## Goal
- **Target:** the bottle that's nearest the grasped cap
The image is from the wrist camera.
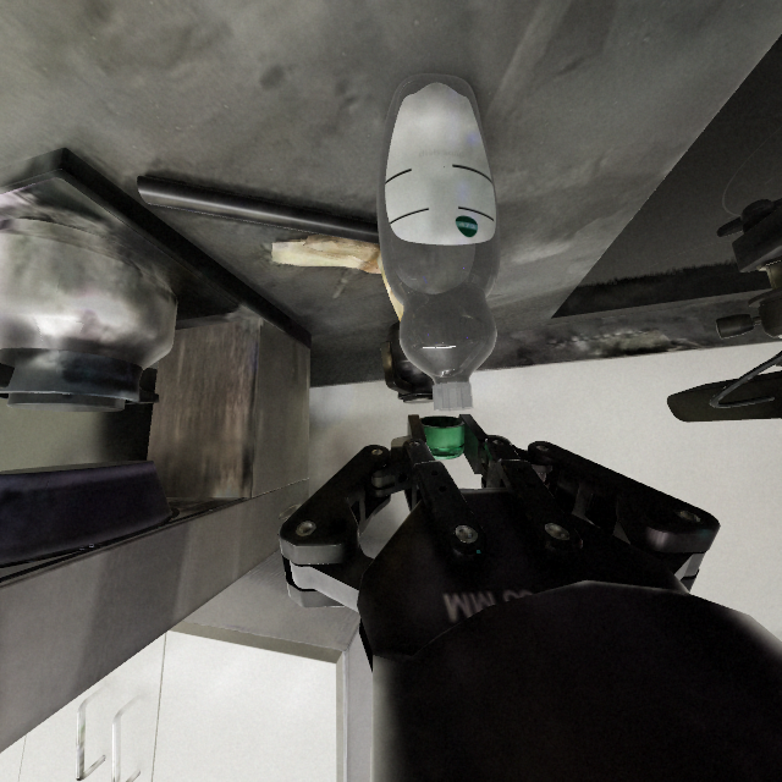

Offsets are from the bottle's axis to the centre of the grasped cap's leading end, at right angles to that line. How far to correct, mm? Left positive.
-8.9 mm
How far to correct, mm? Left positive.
-8.9 mm
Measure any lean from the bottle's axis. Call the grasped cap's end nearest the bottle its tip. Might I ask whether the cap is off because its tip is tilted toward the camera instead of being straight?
Yes
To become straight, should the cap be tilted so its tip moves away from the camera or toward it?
It should be tilted so its tip moves away from the camera.
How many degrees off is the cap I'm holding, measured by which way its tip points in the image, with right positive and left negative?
4°
